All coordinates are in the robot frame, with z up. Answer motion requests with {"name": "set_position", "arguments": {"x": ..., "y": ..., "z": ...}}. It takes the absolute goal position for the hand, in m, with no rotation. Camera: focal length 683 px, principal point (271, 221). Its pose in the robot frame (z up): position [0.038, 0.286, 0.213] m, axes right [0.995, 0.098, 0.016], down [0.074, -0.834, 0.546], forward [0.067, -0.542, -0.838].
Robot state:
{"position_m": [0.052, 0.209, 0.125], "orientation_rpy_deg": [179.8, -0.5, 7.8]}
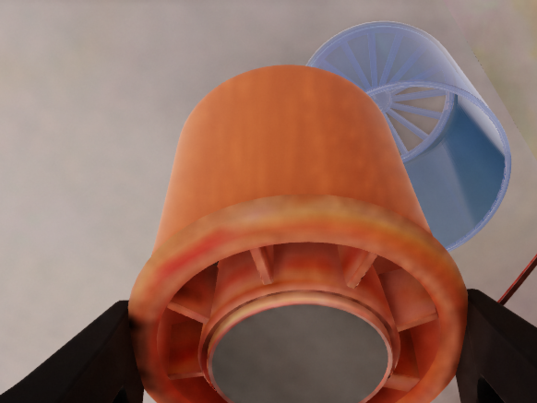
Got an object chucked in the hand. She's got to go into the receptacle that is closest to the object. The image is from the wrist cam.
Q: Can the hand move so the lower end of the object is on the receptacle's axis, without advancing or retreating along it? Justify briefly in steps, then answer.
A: Now at [0.052, 0.209, 0.125]
Move by [0.034, -0.013, 0.000]
x: 0.052 + 0.034 = 0.086
y: 0.209 - 0.013 = 0.196
z: 0.125 + 0.000 = 0.125
Answer: {"name": "set_position", "arguments": {"x": 0.086, "y": 0.196, "z": 0.125}}
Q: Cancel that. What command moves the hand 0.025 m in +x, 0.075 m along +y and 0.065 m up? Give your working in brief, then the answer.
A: Now at [0.052, 0.209, 0.125]
Move by [0.025, 0.075, 0.065]
x: 0.052 + 0.025 = 0.077
y: 0.209 + 0.075 = 0.284
z: 0.125 + 0.065 = 0.190
Answer: {"name": "set_position", "arguments": {"x": 0.077, "y": 0.284, "z": 0.190}}
